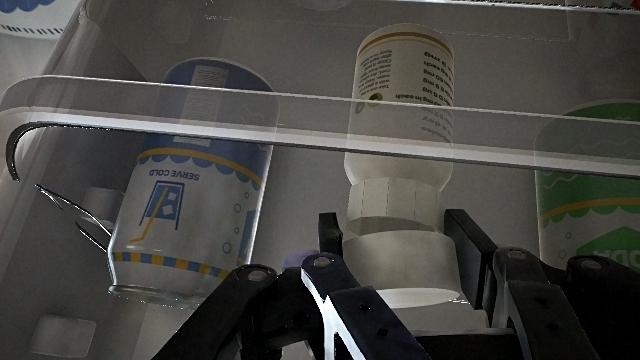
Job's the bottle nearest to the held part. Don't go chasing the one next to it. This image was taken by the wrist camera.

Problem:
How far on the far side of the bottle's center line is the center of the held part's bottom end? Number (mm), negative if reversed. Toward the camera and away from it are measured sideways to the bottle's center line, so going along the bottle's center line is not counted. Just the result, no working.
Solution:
-5.4

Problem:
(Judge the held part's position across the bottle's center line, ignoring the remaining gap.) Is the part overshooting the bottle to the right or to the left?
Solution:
right

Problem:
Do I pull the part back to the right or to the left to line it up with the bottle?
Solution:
left

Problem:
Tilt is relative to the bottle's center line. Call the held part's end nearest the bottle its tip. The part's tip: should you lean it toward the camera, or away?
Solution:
toward

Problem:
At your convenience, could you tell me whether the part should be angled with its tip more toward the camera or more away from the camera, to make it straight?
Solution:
Toward

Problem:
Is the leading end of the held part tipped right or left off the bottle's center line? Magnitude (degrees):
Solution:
10° left

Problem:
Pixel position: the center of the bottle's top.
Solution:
(392, 232)

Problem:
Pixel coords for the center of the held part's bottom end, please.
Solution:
(393, 248)

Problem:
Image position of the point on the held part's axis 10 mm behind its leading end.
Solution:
(396, 275)

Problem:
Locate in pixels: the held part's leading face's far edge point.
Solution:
(392, 263)

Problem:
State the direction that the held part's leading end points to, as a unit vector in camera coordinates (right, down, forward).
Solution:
[-0.03, -0.90, 0.43]

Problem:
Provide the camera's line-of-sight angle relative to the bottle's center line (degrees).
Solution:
74

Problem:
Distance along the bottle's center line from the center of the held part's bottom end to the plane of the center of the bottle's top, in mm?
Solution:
7.9 mm

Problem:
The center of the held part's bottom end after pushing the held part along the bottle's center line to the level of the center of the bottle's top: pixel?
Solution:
(394, 228)

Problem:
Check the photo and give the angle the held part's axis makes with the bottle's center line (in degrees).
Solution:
10

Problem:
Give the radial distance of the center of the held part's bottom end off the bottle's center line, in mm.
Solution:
5.5
